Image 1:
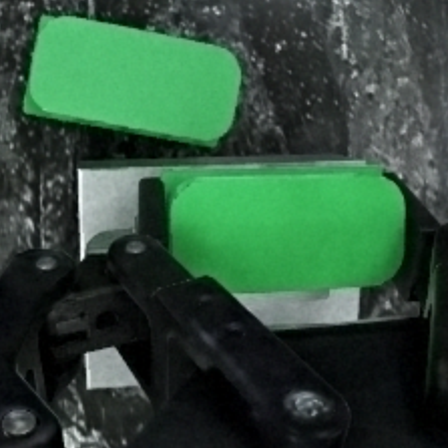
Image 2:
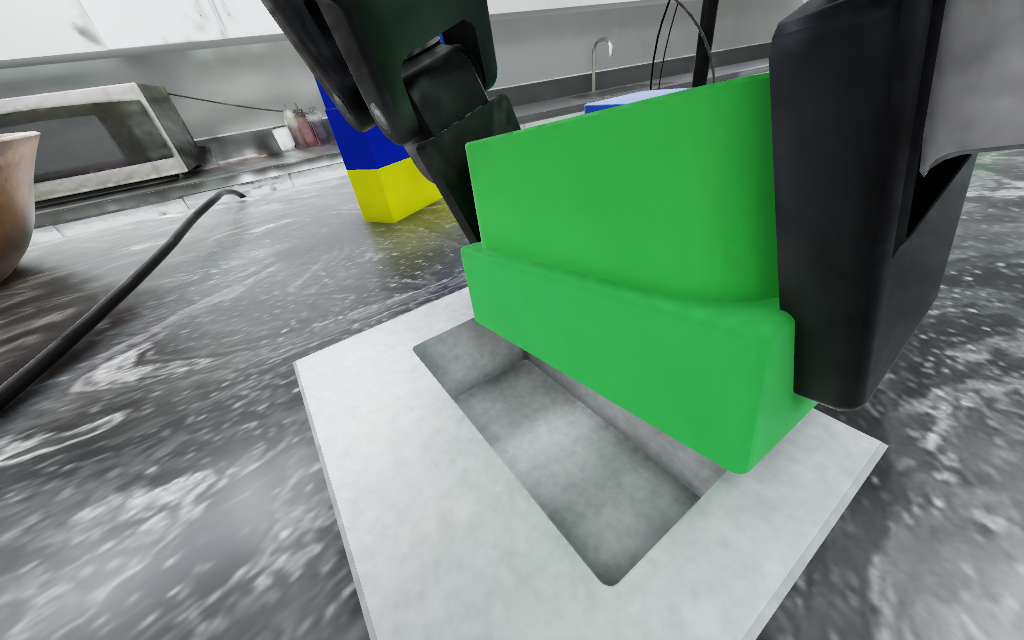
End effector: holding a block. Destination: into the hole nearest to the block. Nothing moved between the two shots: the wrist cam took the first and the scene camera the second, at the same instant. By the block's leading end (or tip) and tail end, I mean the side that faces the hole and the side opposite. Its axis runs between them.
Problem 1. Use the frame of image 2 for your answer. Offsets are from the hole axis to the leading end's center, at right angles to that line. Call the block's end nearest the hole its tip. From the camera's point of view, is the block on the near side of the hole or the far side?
The far side.
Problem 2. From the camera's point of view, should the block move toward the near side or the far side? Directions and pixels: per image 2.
Toward the near side.
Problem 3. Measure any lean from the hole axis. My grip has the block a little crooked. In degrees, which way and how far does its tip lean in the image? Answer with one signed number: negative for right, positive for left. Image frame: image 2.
-2°
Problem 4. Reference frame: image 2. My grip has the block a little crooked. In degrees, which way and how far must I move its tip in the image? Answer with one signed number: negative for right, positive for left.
2°
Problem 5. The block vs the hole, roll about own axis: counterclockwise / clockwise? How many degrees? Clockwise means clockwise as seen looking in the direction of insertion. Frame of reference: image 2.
0°
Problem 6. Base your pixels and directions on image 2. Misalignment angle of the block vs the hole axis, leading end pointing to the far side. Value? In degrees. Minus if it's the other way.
-10
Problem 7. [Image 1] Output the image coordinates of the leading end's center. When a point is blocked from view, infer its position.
(264, 218)
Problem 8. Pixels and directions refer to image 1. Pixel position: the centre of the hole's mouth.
(239, 259)
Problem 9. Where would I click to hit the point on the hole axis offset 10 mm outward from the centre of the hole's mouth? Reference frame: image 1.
(248, 267)
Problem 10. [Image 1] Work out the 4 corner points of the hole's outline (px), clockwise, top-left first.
(137, 213), (333, 203), (329, 299), (139, 315)
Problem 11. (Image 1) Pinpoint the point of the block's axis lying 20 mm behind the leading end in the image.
(277, 226)
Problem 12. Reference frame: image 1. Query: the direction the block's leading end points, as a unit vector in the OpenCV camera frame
[0.02, 0.00, 1.00]
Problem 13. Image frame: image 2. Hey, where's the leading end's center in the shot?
(616, 338)
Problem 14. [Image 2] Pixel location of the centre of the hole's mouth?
(544, 384)
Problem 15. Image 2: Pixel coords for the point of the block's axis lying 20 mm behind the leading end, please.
(614, 237)
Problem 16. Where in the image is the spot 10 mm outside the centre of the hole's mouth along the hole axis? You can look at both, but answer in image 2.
(540, 346)
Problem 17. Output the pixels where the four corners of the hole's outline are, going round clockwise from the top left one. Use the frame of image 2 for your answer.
(410, 347), (517, 296), (754, 442), (608, 592)
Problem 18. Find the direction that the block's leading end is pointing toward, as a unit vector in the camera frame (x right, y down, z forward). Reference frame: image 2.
[0.14, 0.90, 0.41]
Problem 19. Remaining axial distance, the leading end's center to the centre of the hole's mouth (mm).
7.3 mm
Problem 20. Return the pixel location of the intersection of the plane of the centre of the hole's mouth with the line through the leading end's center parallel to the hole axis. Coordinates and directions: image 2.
(615, 365)
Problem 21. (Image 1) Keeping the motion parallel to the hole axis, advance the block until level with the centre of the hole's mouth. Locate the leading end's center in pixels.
(257, 214)
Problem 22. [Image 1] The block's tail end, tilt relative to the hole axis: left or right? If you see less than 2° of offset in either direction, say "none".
Left
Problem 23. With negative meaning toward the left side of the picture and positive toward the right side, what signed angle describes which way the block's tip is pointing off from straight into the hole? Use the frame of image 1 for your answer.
+8°
